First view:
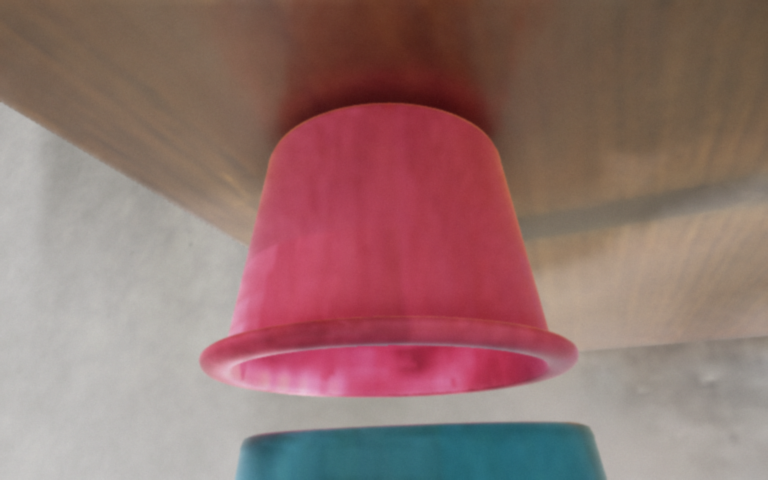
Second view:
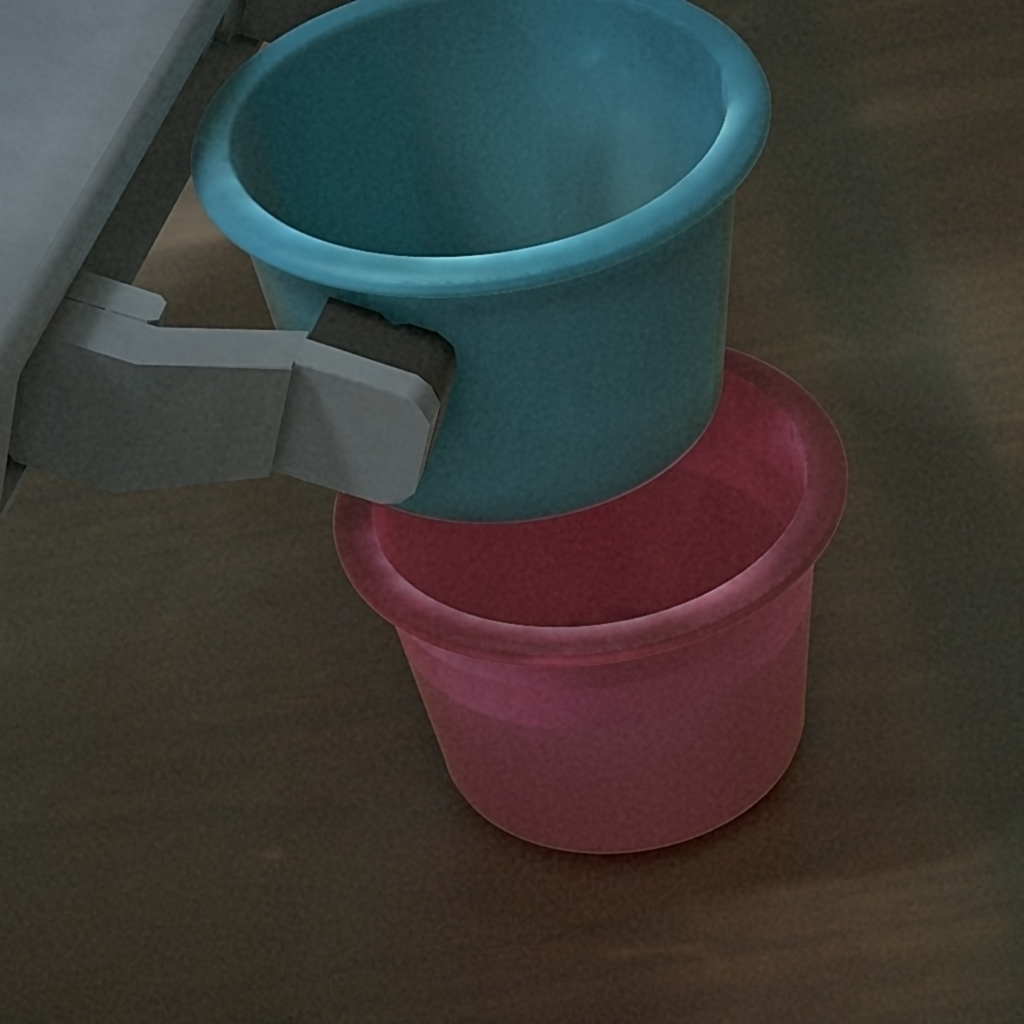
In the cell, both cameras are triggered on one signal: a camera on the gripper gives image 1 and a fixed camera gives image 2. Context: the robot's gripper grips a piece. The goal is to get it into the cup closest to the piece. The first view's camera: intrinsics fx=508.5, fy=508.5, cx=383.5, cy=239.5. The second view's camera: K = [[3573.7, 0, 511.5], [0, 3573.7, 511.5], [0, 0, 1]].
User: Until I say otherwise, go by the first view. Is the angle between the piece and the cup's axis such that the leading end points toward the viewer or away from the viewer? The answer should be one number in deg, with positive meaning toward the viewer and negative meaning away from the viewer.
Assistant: +1

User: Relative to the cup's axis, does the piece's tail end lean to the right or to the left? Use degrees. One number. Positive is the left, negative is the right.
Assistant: -1

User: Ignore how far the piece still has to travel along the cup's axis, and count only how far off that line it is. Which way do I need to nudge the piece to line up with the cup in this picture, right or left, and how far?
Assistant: Left, 4.3 mm

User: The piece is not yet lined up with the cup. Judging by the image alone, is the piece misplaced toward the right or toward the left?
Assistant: Toward the right

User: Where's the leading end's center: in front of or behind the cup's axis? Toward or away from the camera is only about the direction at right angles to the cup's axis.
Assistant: in front

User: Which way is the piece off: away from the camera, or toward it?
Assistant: toward
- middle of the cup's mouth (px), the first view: (388, 378)
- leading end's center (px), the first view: (414, 431)
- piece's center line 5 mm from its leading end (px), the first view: (415, 463)
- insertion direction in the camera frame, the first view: [-0.02, -0.92, 0.40]
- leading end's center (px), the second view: (516, 398)
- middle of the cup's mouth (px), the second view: (587, 480)
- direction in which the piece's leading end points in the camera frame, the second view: [0.11, 0.78, 0.61]
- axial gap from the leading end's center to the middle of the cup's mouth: 10.3 mm
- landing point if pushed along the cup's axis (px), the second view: (525, 458)
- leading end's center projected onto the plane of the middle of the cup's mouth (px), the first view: (411, 369)
